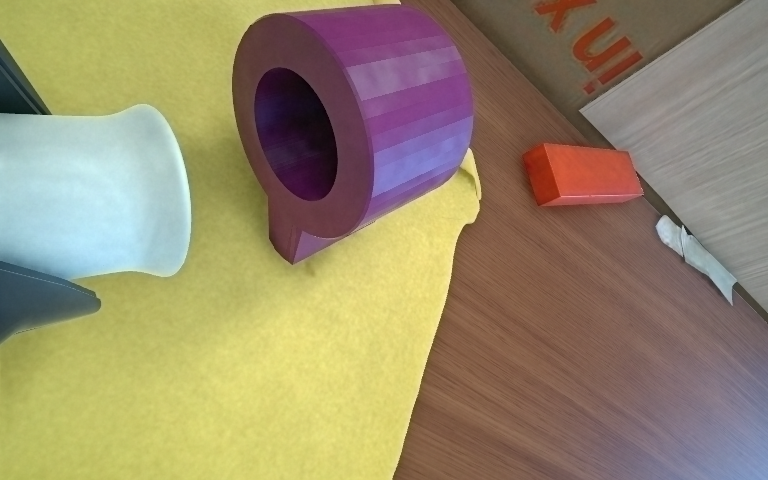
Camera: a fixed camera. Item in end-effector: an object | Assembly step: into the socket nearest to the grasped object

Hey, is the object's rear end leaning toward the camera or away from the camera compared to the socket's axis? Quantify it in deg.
Toward, 4°

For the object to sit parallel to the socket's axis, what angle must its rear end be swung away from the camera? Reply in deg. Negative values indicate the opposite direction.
4

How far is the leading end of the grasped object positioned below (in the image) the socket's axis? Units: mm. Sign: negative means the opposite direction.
2.2

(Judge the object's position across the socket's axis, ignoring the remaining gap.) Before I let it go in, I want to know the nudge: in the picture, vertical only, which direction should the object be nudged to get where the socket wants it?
Up

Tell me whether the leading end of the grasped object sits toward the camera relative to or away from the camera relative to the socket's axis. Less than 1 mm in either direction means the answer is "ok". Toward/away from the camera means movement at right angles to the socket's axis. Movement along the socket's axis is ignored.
Toward
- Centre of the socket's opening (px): (292,138)
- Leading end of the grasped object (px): (157,192)
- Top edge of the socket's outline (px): (269,70)
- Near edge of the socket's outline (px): (331,125)
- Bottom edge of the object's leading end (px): (171,275)
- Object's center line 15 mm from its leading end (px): (53,199)
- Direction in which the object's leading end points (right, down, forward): [0.69, -0.15, 0.71]
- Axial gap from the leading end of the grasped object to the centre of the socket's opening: 33.0 mm
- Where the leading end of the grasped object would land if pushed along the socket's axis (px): (305,144)
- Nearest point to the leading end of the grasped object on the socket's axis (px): (146,182)
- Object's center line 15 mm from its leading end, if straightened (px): (60,223)
